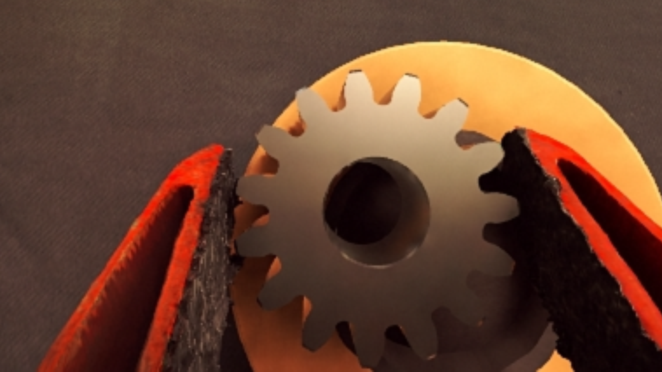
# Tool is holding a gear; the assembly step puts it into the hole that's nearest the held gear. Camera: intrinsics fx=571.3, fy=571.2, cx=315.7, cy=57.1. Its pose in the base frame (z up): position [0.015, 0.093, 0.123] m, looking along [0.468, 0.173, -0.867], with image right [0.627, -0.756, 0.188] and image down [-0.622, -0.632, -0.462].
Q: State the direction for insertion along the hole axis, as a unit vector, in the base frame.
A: [0.40, 0.00, -0.92]
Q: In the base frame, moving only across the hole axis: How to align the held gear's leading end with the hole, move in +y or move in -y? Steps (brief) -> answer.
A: Move right ≈ 15.8 mm, along [0.60, -0.76, 0.26]
Move down in the image ≈ 10.6 mm, along [-0.69, -0.65, -0.30]
y: 15.8 × -0.76 + 10.6 × -0.65 = -18.9 mm
Final answer: -y
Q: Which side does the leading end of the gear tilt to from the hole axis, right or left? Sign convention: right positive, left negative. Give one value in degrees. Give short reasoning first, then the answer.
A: Leading end at (361, 202)
20 mm back along its center line: (372, 209)
If it were straight, that would be at (361, 212)
The difference has a component of 11.5 px right
At about 6.5 px/mm, that's 11.5 / 6.5 = 1.8 mm
Its back end leans asin(1.8 / 20) = 5° that way, so its leading end points left
Final answer: -5
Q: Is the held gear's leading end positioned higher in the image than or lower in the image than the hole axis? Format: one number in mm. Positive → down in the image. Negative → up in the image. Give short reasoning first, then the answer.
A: Leading end at (361, 202), hole at (446, 258)
Gap along the axis ≈ 3.6 mm
Pushed straight in, it lands at (361, 201)
Its miss has a component of 57.1 px up in the image
Scale that way ≈ 5.4 px/mm
Offset = 57.1 / 5.4 = 10.6 mm
Final answer: -10.6
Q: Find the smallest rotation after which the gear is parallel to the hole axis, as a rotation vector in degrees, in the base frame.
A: [-3, -4, -1]
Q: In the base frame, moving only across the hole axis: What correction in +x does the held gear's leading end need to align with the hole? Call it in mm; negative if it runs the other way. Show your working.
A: Move right ≈ 15.8 mm, along [0.60, -0.76, 0.26]
Move down in the image ≈ 10.6 mm, along [-0.69, -0.65, -0.30]
x: 15.8 × 0.6 + 10.6 × -0.69 = 2.2 mm
Final answer: +2.2
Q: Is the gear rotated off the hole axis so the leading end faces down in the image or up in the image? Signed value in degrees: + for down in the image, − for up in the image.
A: +1
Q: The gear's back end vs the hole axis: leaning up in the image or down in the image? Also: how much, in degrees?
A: up, 1 deg
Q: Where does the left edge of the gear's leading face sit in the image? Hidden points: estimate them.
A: (248, 202)
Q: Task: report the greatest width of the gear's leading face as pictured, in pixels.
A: 231 px
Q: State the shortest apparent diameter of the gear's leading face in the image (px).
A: 221 px
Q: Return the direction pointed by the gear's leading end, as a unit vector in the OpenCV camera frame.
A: [-0.01, 0.20, 0.98]
